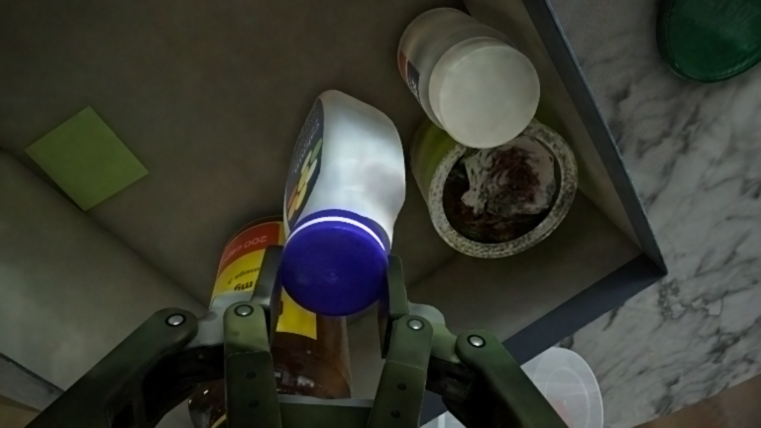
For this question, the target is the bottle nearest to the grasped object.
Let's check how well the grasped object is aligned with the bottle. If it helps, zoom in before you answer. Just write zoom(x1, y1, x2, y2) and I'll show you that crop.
zoom(200, 110, 420, 330)
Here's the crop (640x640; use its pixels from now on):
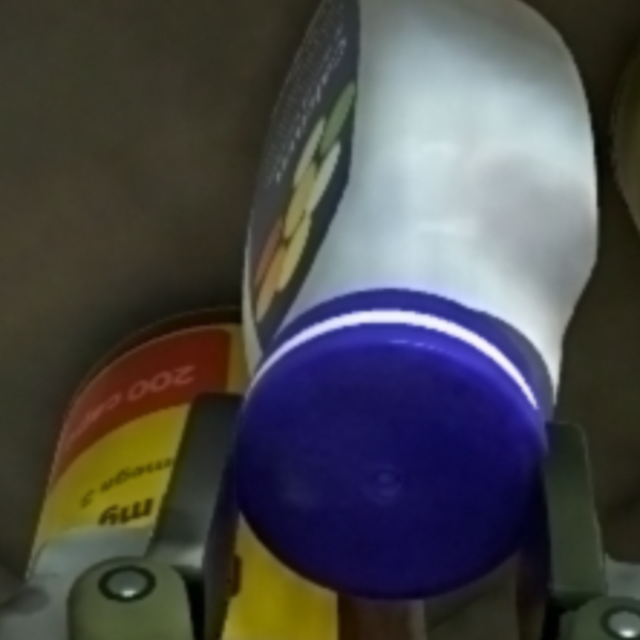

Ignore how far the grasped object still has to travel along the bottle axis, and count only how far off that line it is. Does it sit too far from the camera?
No.

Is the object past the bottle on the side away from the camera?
No

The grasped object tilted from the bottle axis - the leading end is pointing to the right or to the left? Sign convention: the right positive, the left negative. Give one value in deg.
7

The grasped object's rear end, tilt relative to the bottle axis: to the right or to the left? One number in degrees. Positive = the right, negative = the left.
-7

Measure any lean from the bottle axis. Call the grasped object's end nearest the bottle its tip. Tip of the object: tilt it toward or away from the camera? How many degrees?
Toward, 2°

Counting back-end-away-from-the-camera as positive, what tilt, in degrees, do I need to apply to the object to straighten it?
2 degrees
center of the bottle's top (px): [438, 409]
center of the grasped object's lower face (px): [396, 418]
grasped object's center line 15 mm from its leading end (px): [388, 480]
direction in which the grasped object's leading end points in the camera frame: [-0.01, -0.46, 0.89]
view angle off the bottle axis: 33°
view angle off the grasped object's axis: 32°
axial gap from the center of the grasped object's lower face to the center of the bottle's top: 0.004 m
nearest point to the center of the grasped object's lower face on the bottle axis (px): [440, 426]
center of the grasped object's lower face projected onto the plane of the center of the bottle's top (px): [394, 401]
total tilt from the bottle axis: 7°
